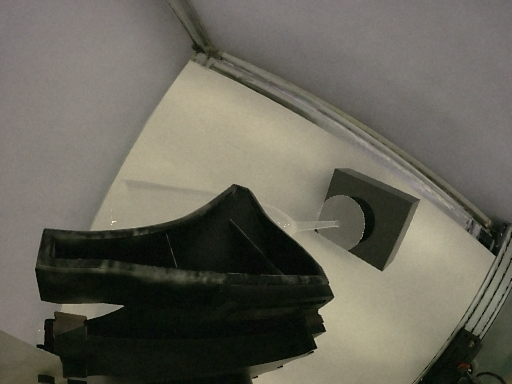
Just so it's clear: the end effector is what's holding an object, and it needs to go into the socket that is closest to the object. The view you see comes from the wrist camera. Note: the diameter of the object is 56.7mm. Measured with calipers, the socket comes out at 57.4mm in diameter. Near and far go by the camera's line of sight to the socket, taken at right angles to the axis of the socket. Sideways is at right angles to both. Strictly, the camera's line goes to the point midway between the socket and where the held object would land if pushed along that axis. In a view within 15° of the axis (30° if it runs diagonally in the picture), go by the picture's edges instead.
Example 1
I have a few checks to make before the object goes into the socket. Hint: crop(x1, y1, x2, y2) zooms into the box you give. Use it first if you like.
crop(260, 140, 430, 310)
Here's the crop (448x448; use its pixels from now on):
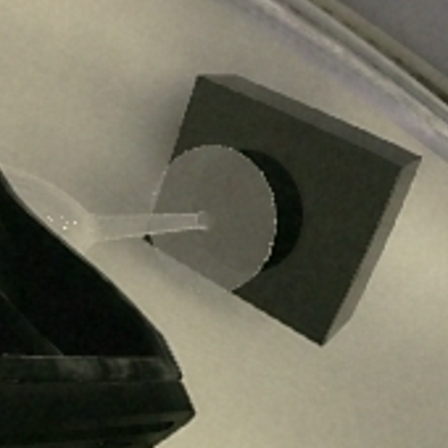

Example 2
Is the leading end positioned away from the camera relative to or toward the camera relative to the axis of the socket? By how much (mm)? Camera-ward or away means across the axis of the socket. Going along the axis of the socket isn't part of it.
12.5 mm toward

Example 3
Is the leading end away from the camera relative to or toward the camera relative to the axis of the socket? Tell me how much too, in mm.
12.5 mm toward

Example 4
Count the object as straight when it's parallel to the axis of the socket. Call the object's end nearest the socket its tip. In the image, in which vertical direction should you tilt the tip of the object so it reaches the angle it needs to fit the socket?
Up

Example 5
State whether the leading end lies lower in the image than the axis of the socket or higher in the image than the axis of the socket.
higher

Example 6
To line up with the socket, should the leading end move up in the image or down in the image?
down

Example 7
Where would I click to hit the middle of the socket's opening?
(245, 211)

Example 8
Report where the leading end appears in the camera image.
(210, 219)

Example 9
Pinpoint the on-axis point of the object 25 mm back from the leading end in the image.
(176, 222)

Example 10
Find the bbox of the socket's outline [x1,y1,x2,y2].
[192, 149, 302, 272]

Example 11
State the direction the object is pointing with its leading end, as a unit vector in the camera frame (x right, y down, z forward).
[0.74, 0.05, 0.67]

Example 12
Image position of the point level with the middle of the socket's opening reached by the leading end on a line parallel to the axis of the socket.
(266, 198)

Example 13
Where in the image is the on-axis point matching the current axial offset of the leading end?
(186, 233)
